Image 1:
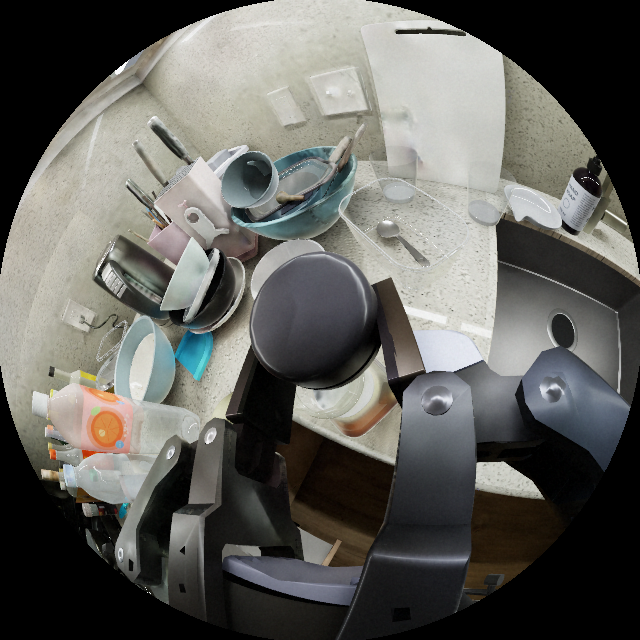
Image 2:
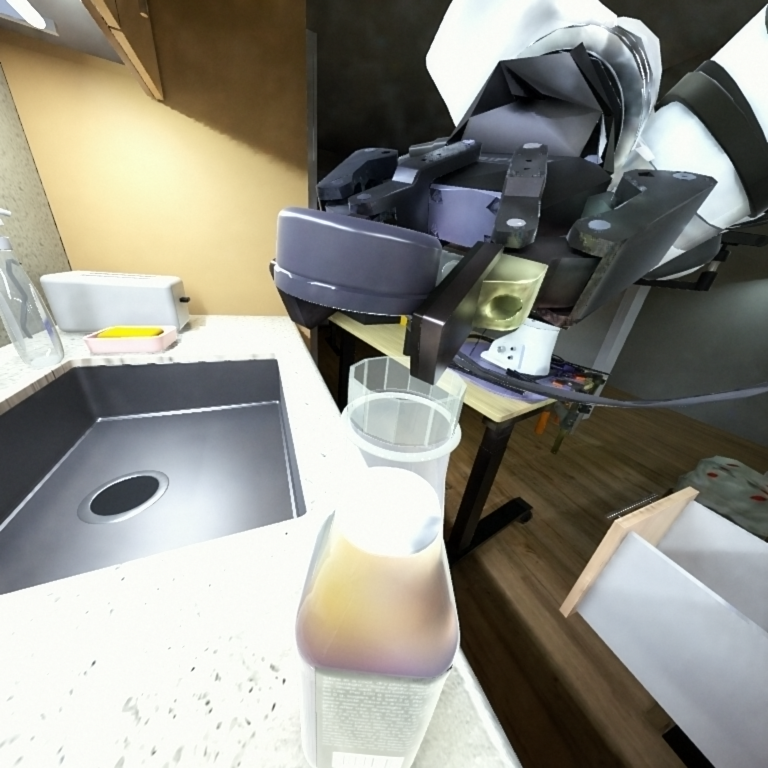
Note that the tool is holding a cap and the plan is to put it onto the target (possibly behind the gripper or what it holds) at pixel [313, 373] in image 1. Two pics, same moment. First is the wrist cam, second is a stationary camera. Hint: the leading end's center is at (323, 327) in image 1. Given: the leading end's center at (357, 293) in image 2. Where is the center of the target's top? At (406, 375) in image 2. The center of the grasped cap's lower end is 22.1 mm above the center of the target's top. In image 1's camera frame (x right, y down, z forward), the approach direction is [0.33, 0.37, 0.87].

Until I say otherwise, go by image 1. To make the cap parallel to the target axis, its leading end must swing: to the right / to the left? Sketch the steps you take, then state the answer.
Leading end at (323, 327)
10 mm back along its center line: (308, 315)
If it were straight, that would be at (311, 314)
The difference has a component of 3.3 px to the left
At about 3.31 px/mm, that's 3.3 / 3.31 = 1.0 mm
Its back end leans asin(1.0 / 10) = 6° that way, so its leading end points to the right
Final answer: Left
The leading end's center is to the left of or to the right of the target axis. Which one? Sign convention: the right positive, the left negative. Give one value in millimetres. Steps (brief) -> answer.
Leading end at (323, 327), target at (313, 373)
Gap along the axis ≈ 22.1 mm
Pushed straight on, it lands at (340, 345)
Its miss has a component of 27.0 px to the right
Scale that way ≈ 2.33 px/mm
Offset = 27.0 / 2.33 = 11.6 mm
Final answer: 11.6
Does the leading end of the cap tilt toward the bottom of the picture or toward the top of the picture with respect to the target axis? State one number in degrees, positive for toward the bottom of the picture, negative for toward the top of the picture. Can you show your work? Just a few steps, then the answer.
Leading end at (323, 327)
10 mm back along its center line: (308, 315)
If it were straight, that would be at (311, 314)
The difference has a component of 0.2 px toward the bottom of the picture
At about 3.2 px/mm, that's 0.2 / 3.2 = 0.1 mm
Its back end leans asin(0.1 / 10) = 1° that way, so its leading end points toward the top of the picture
Final answer: -1
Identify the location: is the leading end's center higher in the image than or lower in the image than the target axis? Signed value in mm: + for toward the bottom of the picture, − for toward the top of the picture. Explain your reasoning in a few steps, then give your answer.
Leading end at (323, 327), target at (313, 373)
Gap along the axis ≈ 22.1 mm
Pushed straight on, it lands at (340, 345)
Its miss has a component of 25.8 px toward the top of the picture
Scale that way ≈ 2.36 px/mm
Offset = 25.8 / 2.36 = 10.9 mm
Final answer: -10.9
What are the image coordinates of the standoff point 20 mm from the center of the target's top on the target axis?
(292, 363)
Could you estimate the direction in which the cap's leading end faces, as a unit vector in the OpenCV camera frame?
[0.42, 0.35, 0.83]
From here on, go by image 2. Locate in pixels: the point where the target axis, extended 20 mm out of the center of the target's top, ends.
(416, 307)
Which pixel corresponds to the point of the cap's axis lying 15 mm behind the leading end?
(365, 228)
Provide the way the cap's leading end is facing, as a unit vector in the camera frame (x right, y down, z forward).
[-0.17, 0.87, 0.46]
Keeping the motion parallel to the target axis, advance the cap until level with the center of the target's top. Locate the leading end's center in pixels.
(353, 371)
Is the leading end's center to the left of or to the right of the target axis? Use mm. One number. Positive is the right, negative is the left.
-15.9
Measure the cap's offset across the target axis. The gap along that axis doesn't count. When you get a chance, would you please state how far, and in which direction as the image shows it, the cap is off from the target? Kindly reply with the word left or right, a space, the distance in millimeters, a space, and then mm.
left 15.9 mm
